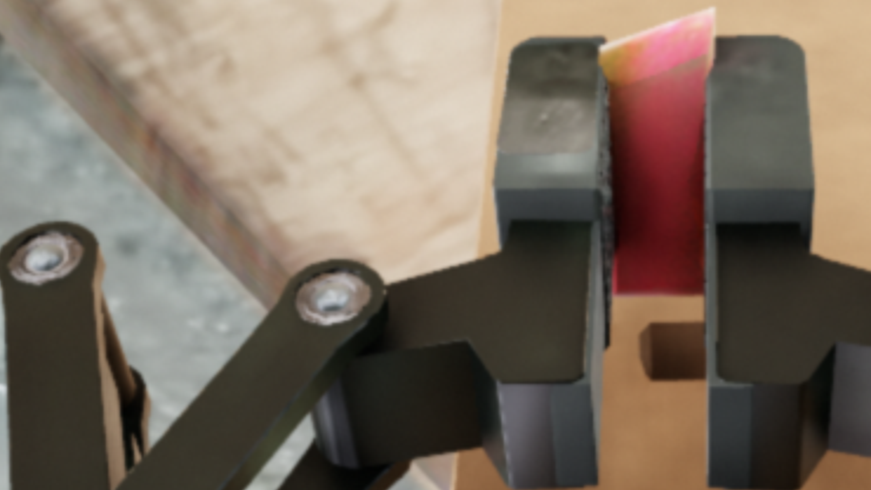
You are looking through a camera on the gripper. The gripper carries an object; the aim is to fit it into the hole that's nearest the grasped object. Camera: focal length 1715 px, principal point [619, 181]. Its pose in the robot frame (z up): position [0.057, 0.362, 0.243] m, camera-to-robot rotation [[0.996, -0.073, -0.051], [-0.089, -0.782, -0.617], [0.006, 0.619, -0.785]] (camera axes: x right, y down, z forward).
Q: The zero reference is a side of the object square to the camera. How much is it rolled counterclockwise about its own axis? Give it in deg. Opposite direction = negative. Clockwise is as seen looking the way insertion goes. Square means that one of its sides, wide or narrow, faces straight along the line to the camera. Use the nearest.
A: -2

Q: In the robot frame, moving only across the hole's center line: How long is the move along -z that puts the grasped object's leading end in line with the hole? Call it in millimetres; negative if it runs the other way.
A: 4.4

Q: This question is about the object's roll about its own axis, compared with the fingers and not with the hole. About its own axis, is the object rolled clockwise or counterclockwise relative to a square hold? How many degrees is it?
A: 0°

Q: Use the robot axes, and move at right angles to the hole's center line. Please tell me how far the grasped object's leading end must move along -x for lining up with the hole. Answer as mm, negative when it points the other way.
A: -4.0

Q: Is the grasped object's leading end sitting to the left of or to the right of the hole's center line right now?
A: Left

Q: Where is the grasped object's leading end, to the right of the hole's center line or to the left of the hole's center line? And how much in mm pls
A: Left, 3.9 mm

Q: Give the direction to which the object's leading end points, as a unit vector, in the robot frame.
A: [-0.06, -1.00, 0.04]

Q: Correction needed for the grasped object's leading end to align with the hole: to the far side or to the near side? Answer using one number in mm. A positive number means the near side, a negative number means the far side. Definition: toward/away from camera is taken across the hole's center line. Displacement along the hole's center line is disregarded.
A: -4.5

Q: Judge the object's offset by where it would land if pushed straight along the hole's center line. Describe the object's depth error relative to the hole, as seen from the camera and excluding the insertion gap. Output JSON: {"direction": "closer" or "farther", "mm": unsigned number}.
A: {"direction": "closer", "mm": 4.5}

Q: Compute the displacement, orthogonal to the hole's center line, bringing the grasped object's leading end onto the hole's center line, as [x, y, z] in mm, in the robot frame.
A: [4.0, -0.3, -4.4]

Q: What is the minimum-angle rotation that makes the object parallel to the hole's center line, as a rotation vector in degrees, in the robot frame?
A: [2, 0, 0]

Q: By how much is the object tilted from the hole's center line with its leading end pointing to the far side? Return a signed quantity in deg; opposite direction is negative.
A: -2

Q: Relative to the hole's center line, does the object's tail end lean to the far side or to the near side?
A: Far side
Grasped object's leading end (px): [660, 289]
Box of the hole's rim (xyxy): [638, 320, 771, 381]
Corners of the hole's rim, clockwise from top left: [638, 322], [766, 320], [771, 378], [639, 381]
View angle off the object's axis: 51°
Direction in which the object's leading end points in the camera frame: [0.03, 0.81, 0.59]
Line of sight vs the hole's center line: 46°
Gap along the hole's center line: 11.7 mm
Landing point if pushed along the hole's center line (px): [661, 385]
